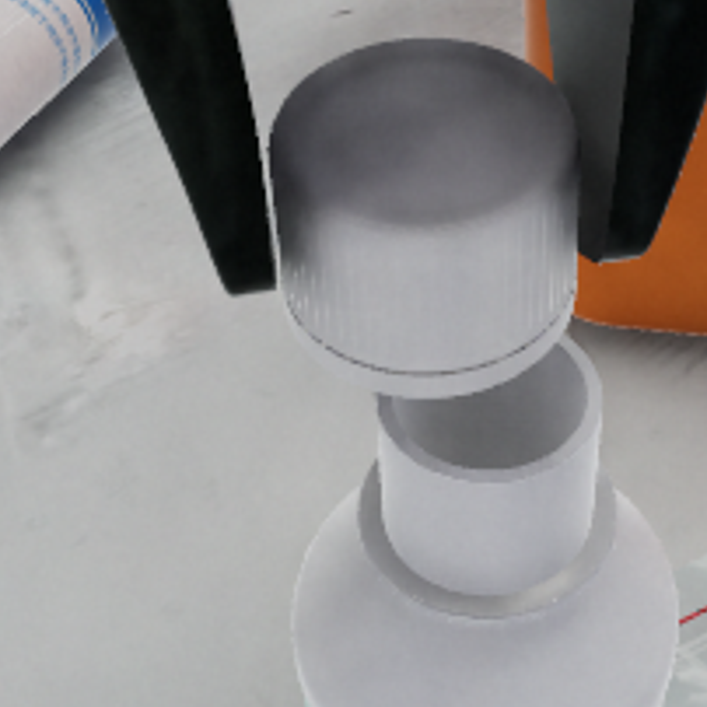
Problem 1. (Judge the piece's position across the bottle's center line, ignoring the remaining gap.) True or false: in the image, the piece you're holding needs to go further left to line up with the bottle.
False
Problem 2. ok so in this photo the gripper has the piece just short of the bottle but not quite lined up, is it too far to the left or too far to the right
too far to the left
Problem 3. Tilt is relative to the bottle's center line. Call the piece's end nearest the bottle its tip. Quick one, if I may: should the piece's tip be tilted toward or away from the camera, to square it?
Toward
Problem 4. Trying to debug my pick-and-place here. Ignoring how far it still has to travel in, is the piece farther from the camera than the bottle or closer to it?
Farther
